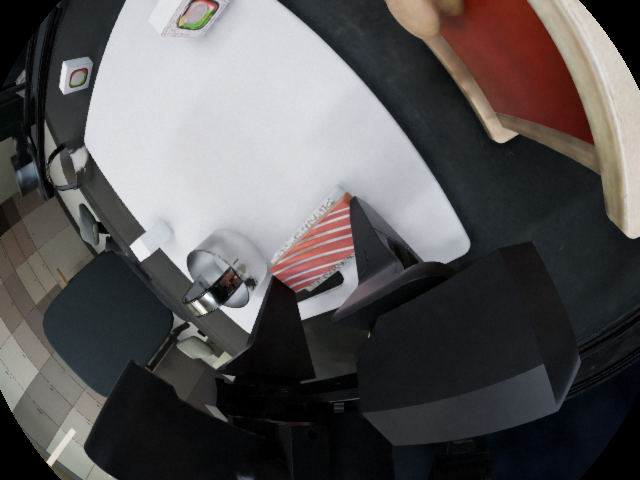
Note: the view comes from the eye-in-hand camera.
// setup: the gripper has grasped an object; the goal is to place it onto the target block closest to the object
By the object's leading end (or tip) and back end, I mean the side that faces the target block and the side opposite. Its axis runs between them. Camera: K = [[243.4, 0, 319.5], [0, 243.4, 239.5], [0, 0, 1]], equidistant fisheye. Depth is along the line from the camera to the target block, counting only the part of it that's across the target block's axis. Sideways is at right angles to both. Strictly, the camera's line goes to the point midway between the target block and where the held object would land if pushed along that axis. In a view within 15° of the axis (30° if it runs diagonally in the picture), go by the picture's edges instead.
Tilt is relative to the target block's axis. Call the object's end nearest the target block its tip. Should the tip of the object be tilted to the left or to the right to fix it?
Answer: The tip should be tilted to the right.

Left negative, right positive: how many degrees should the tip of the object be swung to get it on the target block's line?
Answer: 2°

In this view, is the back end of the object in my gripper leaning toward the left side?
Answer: No

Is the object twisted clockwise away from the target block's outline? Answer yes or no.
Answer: Yes

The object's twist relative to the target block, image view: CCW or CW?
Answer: CW

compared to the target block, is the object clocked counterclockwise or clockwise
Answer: clockwise

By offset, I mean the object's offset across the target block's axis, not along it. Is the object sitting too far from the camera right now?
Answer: No

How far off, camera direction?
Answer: 9.1 mm too close to the camera.

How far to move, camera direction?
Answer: 9.1 mm away from the camera.
